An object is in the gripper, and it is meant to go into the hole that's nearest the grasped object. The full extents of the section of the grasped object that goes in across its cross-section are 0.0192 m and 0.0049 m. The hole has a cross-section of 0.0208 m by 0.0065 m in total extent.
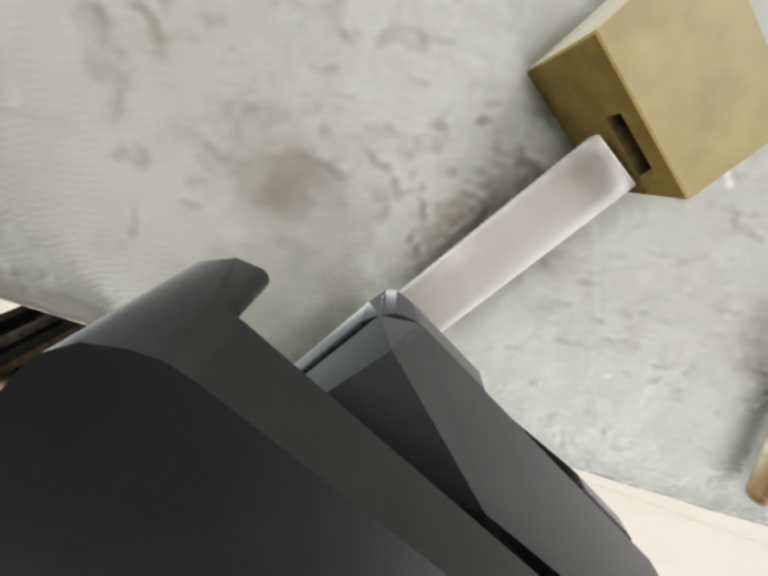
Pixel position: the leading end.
[614, 159]

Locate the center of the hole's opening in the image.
[631, 147]

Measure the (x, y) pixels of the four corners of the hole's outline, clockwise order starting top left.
[605, 116], [620, 113], [657, 178], [640, 177]

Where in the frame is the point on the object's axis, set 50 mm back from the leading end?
[476, 267]

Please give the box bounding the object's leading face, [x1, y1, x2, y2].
[591, 132, 637, 184]

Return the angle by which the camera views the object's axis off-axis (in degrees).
70.4°

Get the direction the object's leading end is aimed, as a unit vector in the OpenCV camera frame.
[0.73, -0.62, -0.28]

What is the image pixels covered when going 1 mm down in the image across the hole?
3.7

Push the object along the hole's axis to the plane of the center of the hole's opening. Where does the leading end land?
[618, 156]

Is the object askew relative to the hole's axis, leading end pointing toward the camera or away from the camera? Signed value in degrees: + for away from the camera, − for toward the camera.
-4.4

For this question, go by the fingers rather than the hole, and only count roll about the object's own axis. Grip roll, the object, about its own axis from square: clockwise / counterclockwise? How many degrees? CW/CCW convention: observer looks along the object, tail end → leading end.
counterclockwise, 8.1°

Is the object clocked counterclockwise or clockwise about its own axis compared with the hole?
counterclockwise

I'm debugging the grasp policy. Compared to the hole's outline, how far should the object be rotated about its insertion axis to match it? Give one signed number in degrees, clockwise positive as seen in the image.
8.2°

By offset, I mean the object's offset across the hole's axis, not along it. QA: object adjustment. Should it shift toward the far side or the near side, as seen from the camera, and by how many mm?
Near side, 8.0 mm
